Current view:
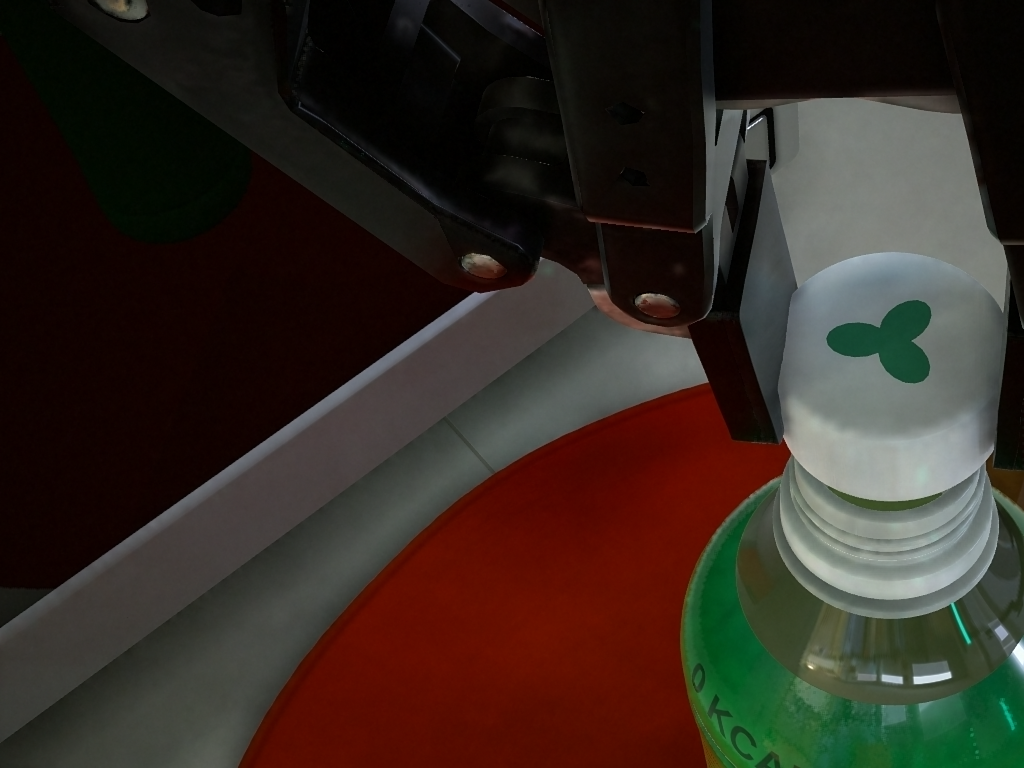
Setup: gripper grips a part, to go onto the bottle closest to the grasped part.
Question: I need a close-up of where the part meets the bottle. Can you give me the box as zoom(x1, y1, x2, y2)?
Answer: zoom(644, 290, 1024, 670)
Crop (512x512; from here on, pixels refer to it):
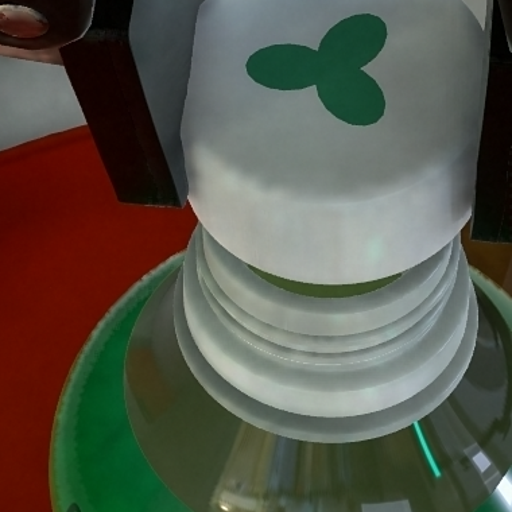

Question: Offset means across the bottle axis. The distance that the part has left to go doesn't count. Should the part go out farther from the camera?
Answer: No

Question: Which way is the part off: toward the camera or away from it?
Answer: Away from the camera, 3.6 mm.

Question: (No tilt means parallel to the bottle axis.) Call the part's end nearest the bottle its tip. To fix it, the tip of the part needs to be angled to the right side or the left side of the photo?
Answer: It needs to be angled to the left side.

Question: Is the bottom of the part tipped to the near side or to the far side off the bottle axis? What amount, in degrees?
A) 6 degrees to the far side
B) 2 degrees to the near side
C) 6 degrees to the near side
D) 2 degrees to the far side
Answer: A

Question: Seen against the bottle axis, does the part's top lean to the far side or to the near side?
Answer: near side

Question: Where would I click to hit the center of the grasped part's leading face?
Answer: (330, 157)

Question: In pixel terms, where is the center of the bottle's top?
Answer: (326, 210)

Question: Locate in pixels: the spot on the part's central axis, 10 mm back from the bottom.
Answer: (328, 104)

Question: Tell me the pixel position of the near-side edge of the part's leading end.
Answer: (326, 289)

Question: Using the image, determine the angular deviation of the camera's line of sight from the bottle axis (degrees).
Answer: 35

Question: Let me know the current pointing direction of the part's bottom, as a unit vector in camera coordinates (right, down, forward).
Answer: [0.25, 0.54, 0.80]

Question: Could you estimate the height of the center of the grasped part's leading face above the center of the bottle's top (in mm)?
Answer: 4.4

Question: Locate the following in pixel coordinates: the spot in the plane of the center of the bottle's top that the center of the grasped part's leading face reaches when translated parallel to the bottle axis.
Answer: (329, 182)

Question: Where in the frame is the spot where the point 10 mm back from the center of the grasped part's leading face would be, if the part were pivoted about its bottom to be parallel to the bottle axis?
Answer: (333, 96)
